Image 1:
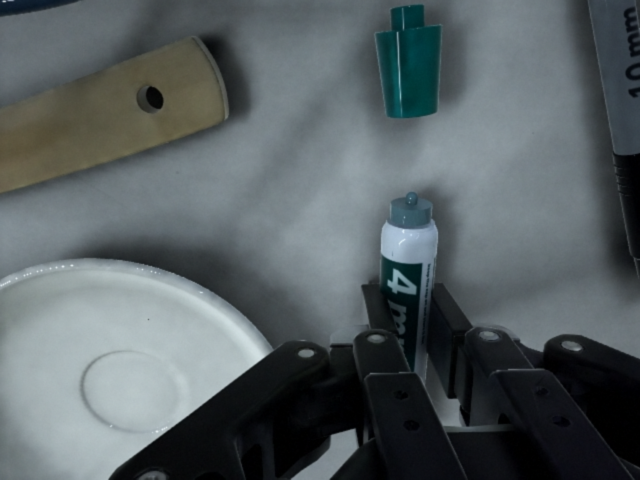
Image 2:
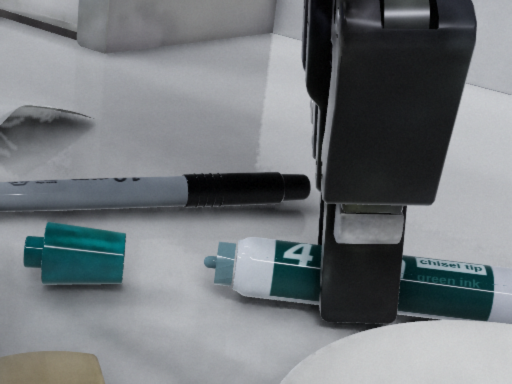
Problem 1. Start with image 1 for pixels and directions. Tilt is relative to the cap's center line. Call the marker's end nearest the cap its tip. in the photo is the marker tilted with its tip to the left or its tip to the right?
right
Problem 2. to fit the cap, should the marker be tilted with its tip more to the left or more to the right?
left
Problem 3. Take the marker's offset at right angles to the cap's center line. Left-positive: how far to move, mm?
-1 mm
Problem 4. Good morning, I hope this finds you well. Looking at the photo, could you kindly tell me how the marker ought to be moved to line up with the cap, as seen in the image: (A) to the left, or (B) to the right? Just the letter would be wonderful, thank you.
B
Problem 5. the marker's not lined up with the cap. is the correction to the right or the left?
to the right
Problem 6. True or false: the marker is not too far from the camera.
True
